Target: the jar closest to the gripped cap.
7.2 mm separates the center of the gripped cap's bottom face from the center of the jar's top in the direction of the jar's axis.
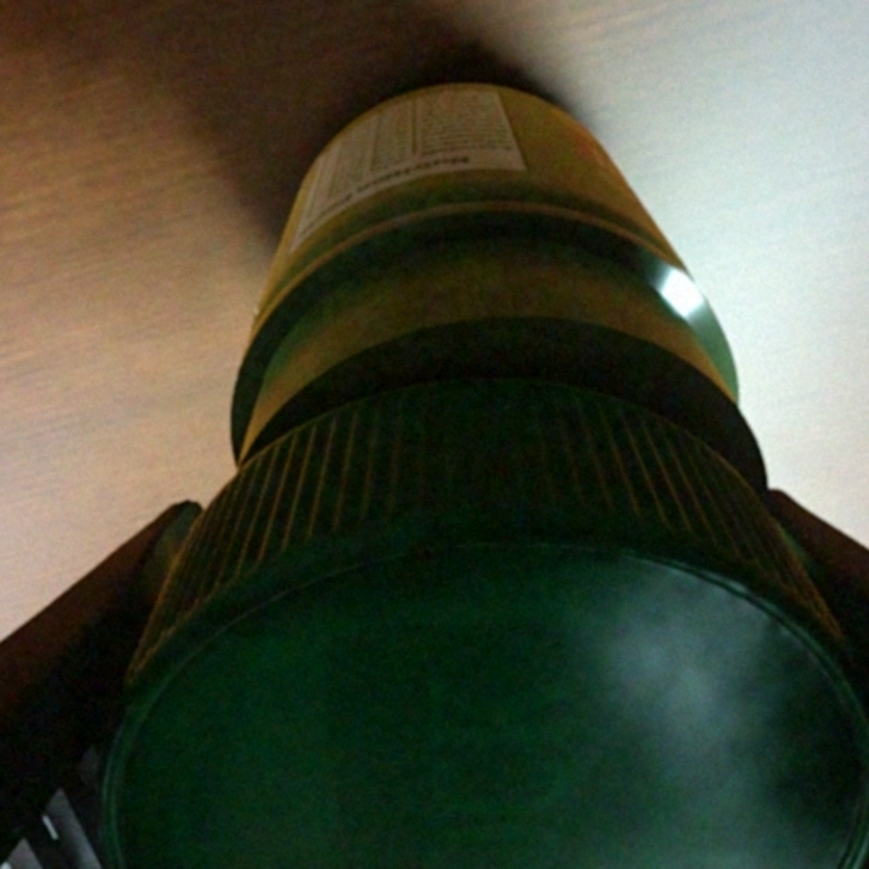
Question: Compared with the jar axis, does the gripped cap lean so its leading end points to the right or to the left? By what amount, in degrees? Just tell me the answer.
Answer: 0 degrees
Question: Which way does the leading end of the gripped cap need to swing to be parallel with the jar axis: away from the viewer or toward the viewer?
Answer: toward
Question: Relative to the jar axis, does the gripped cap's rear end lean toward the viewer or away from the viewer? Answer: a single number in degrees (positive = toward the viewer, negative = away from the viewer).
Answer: 8
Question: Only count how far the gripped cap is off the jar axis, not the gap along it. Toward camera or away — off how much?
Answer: 7.8 mm away from the camera.
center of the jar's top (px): [501, 549]
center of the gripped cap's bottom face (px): [481, 654]
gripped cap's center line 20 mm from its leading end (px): [494, 844]
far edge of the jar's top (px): [515, 708]
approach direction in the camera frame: [-0.05, -0.52, 0.85]
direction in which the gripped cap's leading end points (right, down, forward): [-0.03, -0.39, 0.92]
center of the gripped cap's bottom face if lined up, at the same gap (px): [508, 604]
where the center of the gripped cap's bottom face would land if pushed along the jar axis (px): [476, 598]
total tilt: 8 degrees
